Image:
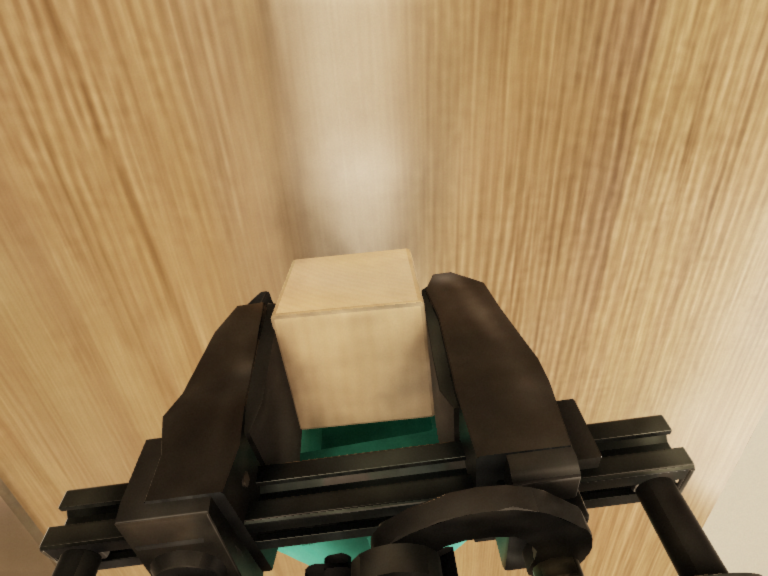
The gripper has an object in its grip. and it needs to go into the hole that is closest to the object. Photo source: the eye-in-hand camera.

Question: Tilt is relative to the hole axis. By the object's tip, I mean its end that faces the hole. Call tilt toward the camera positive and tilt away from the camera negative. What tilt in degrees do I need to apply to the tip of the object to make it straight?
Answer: -6°
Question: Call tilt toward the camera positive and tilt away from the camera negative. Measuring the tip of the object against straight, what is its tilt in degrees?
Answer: +6°
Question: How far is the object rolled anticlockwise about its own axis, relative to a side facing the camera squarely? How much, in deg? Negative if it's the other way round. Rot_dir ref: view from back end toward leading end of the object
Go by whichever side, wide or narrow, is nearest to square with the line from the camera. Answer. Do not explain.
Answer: -6
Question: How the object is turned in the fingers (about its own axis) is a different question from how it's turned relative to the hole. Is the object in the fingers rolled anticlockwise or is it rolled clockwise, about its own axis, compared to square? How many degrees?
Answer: 1° clockwise
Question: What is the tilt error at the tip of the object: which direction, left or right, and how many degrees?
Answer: Left, 6°
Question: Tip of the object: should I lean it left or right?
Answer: Right.
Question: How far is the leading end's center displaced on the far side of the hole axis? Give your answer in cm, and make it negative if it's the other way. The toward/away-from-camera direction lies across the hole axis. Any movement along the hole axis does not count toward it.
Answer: -0.17
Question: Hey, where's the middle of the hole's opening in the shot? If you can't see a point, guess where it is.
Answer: (363, 394)
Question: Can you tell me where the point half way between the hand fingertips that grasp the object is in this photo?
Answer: (356, 320)
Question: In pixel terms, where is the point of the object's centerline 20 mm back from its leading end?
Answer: (356, 314)
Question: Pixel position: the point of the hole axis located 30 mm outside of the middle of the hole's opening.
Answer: (335, 299)
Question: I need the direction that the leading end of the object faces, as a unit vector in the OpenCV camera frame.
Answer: [0.11, 0.91, 0.41]
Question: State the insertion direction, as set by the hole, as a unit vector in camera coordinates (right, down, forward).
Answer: [0.18, 0.84, 0.51]
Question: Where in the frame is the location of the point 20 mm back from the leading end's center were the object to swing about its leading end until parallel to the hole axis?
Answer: (350, 321)
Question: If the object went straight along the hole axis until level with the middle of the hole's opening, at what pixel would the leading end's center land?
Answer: (371, 397)
